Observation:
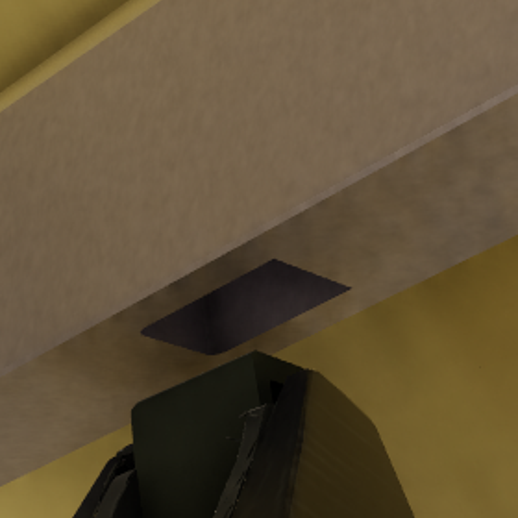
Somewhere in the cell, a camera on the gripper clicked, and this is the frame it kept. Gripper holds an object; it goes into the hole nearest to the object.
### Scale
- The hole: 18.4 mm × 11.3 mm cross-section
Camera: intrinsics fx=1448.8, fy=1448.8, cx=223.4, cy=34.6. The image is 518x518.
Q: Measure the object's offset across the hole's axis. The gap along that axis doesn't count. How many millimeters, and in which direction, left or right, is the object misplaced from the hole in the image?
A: 3.6 mm, left

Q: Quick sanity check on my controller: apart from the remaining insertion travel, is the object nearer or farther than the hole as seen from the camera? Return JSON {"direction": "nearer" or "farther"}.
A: {"direction": "farther"}

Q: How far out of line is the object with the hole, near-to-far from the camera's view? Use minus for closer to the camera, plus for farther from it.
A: +9.8 mm

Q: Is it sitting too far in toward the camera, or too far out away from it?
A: Too far out away from it

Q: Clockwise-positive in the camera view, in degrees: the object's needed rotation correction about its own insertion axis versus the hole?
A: -5°

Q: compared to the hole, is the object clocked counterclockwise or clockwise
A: clockwise
